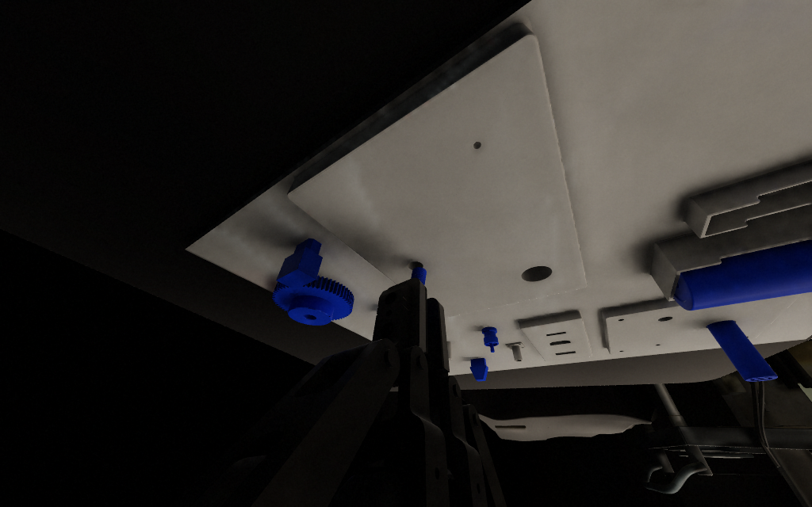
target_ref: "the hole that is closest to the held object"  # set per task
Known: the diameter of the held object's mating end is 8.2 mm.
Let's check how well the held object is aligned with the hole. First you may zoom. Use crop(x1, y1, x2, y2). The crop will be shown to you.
crop(360, 230, 460, 330)
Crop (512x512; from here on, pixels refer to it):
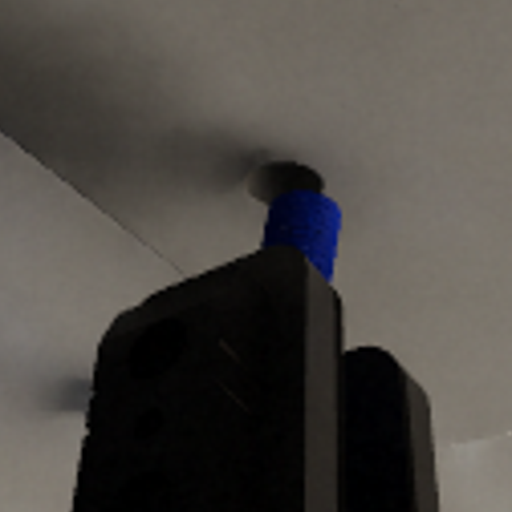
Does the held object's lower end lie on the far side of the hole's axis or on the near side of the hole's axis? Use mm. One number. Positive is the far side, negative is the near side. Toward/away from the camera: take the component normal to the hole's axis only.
-2.5
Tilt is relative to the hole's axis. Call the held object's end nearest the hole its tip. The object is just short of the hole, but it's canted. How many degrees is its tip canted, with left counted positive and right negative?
-7.8°
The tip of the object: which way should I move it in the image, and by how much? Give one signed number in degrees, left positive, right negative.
7.8°
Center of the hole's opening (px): (283, 185)
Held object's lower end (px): (305, 212)
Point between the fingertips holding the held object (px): (276, 399)
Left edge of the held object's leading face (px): (268, 208)
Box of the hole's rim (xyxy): [245, 163, 322, 207]
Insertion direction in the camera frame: [0.04, -0.79, 0.61]
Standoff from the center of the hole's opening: 5.4 mm
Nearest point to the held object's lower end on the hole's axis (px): (282, 224)
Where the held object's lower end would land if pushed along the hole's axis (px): (305, 173)
